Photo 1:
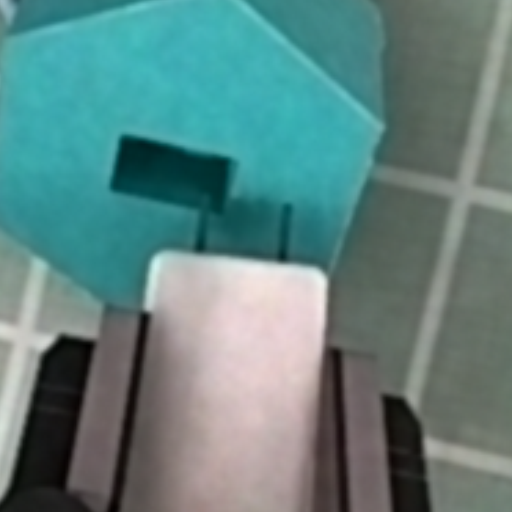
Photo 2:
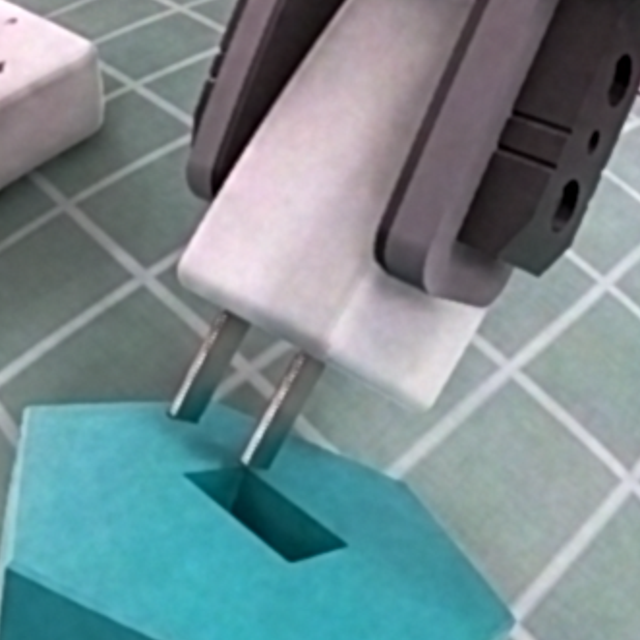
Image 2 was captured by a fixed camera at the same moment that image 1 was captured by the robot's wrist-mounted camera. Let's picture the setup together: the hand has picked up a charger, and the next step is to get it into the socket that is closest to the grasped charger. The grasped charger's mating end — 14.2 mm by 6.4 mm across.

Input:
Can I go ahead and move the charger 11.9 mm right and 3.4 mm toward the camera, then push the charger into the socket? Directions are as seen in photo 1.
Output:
No. That move goes the wrong way. Tilt the charger's tail end 14° toward the camera, pivoting on its leading end. Turn it 8° clockwise, as seen from its tail end. Shift the charger 11.9 mm left and 3.4 mm toward the camera. Then guide it straight in.
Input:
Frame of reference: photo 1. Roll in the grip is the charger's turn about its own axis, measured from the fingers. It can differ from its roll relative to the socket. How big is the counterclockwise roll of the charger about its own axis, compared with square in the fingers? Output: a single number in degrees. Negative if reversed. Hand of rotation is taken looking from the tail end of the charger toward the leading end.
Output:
7
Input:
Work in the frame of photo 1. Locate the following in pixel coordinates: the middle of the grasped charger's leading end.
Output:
(246,210)
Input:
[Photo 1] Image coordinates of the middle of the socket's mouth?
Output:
(173,175)
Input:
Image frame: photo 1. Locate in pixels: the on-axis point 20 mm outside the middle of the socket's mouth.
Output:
(160,253)
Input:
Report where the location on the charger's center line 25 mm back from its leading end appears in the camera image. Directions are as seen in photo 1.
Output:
(230,341)
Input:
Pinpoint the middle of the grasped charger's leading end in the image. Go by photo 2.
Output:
(216,442)
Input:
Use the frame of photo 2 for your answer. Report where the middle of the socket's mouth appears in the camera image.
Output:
(264,509)
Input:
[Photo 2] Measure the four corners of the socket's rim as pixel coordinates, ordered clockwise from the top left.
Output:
(180,473), (244,465), (350,546), (290,563)
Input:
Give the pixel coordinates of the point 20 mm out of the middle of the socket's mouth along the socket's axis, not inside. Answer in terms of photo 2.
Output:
(326,353)
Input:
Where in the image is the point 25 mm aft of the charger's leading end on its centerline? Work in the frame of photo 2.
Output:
(311,270)
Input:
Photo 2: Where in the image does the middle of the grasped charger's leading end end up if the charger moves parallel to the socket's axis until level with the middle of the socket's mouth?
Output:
(211,457)
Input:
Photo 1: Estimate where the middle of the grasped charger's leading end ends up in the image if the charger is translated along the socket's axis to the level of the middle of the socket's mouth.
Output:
(246,202)
